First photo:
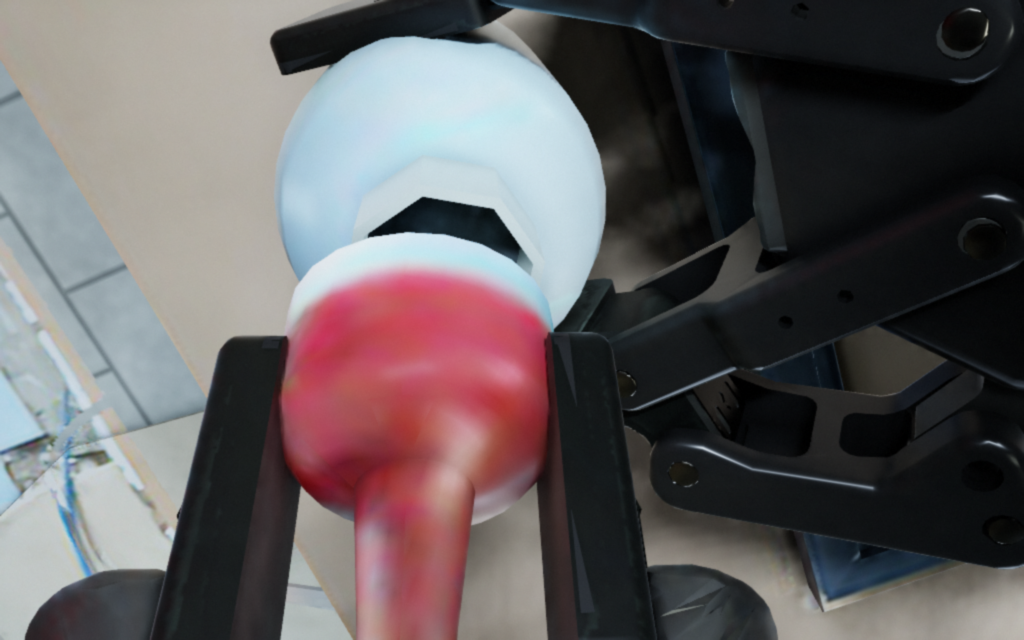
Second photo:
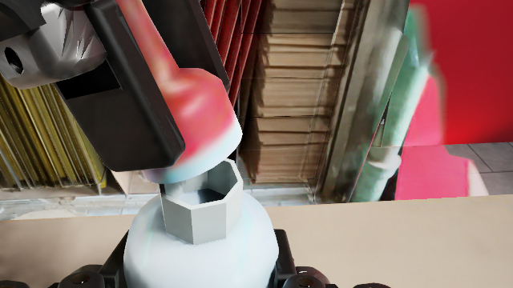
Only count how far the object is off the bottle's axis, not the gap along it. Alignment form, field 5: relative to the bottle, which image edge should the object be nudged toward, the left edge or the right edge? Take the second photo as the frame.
Right edge
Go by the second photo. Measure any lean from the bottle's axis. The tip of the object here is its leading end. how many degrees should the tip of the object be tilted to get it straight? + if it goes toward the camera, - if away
-12°
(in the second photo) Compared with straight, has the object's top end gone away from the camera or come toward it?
Away
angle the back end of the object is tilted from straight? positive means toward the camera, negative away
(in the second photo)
-12°
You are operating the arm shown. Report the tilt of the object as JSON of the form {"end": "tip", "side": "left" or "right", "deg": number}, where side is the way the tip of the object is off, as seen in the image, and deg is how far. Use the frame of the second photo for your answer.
{"end": "tip", "side": "right", "deg": 19}
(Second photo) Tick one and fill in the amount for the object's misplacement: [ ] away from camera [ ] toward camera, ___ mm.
Away from camera, 3.5 mm
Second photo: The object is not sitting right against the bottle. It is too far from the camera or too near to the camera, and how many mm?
Too far from the camera, by 3.5 mm.
